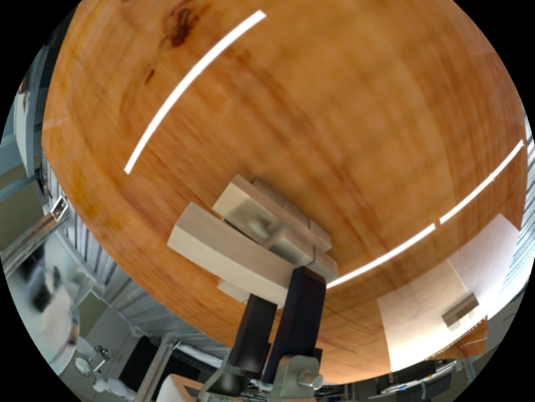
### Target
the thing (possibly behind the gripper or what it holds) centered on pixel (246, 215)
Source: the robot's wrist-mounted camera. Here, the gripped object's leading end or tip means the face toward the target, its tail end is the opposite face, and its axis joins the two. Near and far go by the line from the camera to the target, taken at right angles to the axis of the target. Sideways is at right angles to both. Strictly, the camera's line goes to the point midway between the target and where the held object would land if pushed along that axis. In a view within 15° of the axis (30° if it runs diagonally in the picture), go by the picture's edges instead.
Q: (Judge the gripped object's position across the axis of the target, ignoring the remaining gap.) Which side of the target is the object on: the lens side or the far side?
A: the far side

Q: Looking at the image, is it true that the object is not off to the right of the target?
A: No

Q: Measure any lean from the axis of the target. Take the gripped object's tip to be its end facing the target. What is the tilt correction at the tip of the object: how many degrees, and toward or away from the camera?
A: 15° away from the camera

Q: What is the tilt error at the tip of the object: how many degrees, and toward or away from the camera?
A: 15° toward the camera
